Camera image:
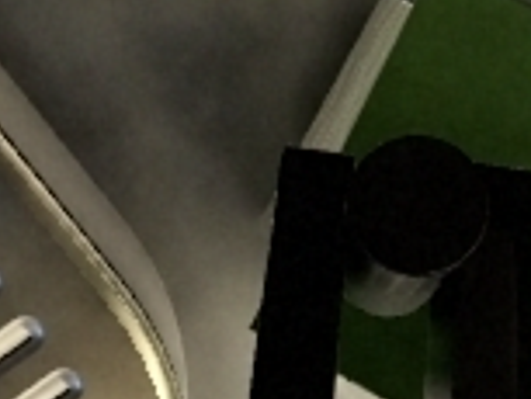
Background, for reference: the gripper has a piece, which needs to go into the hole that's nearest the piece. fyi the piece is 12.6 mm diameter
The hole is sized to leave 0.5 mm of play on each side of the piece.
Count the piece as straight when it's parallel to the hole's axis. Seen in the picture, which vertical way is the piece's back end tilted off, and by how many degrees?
Up, 9°

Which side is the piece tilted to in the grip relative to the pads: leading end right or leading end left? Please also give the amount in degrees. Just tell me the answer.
0 degrees
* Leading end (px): (387, 263)
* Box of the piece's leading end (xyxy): [334, 210, 440, 316]
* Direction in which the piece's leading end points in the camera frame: [-0.01, 0.27, 0.96]
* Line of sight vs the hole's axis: 2 degrees
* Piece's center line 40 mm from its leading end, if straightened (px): (387, 281)
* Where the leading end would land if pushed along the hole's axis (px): (387, 262)
